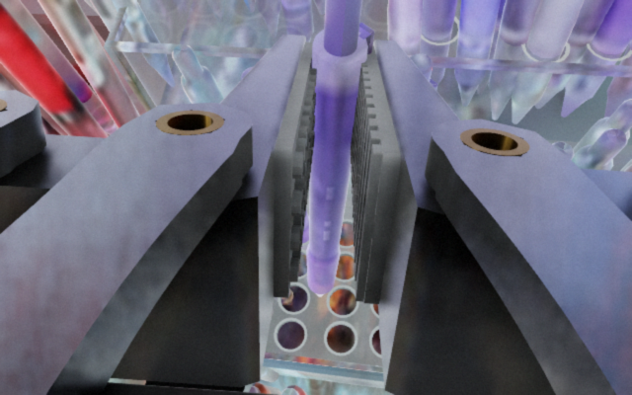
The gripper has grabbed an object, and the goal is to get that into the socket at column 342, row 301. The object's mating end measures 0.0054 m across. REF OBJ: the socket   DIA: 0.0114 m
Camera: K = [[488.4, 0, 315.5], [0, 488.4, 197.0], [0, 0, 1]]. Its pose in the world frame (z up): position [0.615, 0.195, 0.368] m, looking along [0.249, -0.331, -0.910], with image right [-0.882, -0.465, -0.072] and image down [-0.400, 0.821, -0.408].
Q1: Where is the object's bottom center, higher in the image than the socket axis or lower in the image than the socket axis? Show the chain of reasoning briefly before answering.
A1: Bottom at (319, 295), socket at (342, 301)
Gap along the axis ≈ 4.3 mm
Pushed straight in, it lands at (320, 297)
Its miss has a component of 3.7 px toward the top of the picture
Scale that way ≈ 2.38 px/mm
Offset = 3.7 / 2.38 = 1.6 mm
So: Higher
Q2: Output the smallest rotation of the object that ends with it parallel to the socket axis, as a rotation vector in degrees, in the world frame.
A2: [-8, 2, 0]
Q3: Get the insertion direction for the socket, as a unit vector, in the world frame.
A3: [0.00, 0.00, -1.00]
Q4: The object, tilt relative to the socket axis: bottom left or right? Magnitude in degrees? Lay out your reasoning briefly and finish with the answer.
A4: Bottom at (319, 295)
50 mm back along its center line: (324, 243)
If it were straight, that would be at (309, 260)
The difference has a component of 14.3 px right
At about 3.11 px/mm, that's 14.3 / 3.11 = 4.6 mm
Its top leans asin(4.6 / 50) = 5° that way, so its bottom points left
So: Left, 5°
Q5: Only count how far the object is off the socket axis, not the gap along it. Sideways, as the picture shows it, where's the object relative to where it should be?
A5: Too far left
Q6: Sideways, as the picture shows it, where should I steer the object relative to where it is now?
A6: Further right
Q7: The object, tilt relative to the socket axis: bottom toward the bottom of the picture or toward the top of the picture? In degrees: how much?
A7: Down, 6°
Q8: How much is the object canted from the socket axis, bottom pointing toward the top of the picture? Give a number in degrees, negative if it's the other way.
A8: -6
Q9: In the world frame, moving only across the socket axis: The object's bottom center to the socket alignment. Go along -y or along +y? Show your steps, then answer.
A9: Move right ≈ 9.3 mm, along [-0.88, -0.47, 0.00]
Move toward the bottom of the picture ≈ 1.6 mm, along [-0.47, 0.88, 0.00]
y: 9.3 × -0.47 + 1.6 × 0.88 = -3.0 mm
So: -y
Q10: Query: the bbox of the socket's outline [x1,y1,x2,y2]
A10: [328, 287, 356, 315]
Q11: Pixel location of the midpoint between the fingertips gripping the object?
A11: (335, 98)
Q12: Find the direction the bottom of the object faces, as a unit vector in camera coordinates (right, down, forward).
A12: [-0.02, 0.51, 0.86]
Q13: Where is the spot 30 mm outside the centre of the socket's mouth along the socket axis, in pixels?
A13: (340, 283)
